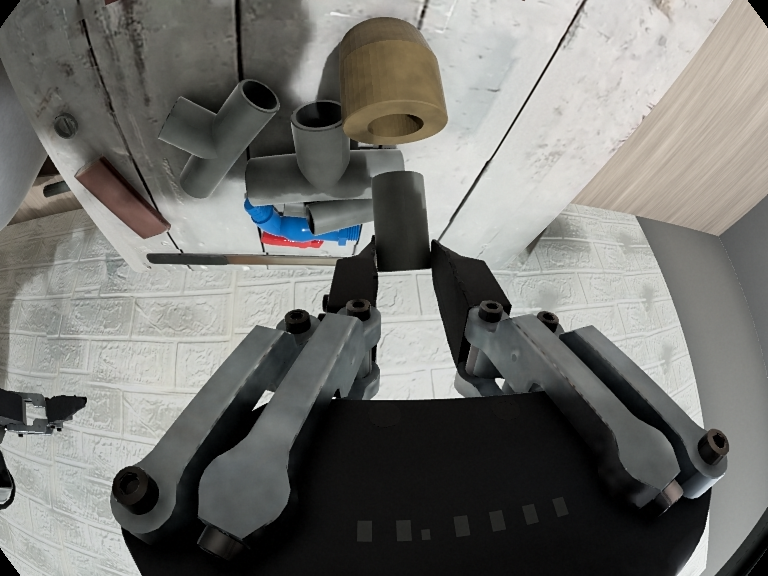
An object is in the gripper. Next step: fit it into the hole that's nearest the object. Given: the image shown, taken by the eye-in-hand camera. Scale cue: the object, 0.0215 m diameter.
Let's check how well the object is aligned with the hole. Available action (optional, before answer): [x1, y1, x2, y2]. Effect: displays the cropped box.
[260, 60, 480, 280]
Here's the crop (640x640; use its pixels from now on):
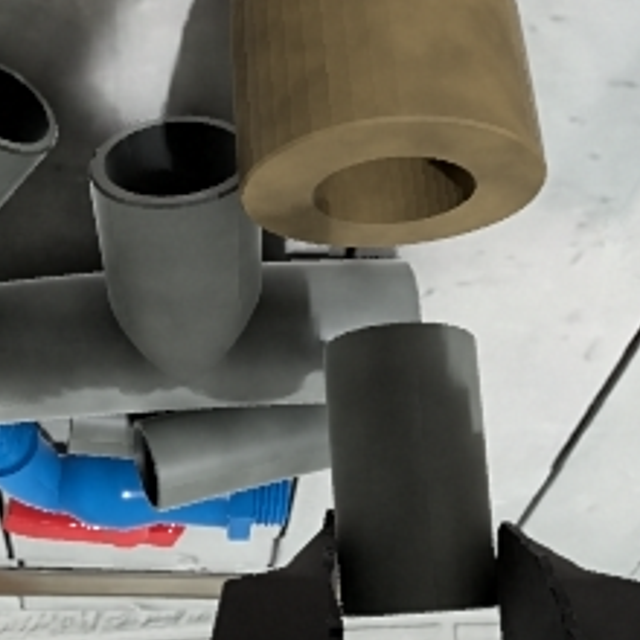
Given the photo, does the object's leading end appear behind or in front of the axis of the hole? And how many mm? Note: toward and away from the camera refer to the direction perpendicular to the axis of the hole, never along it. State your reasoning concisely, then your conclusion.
Leading end at [399, 344], hole at [394, 192]
Gap along the axis ≈ 24.0 mm
Pushed straight in, it lands at [383, 191]
Its miss has a component of 2.2 px toward the viewer
Scale that way ≈ 2.76 px/mm
Offset = 2.2 / 2.76 = 0.8 mm
Answer: 0.8 mm in front
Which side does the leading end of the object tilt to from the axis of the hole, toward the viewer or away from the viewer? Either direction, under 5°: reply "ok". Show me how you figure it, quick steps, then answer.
If it were straight, the object would be seen about 75° from end-on
It's seen about 74° from end-on
Its rear end leans 75 - 74 = 1° toward the viewer, so its leading end points away from the viewer
Answer: ok
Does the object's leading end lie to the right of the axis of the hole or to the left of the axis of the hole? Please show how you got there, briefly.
Leading end at [399, 344], hole at [394, 192]
Gap along the axis ≈ 24.0 mm
Pushed straight in, it lands at [383, 191]
Its miss has a component of 10.7 px to the left
Scale that way ≈ 6.85 px/mm
Offset = 10.7 / 6.85 = 1.6 mm
Answer: left
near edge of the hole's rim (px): [390, 157]
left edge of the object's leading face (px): [322, 350]
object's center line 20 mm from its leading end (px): [410, 482]
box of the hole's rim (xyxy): [312, 156, 476, 224]
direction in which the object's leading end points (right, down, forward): [-0.07, -1.00, -0.06]
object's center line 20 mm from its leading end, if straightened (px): [412, 482]
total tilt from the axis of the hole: 1°
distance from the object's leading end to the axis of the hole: 1.8 mm
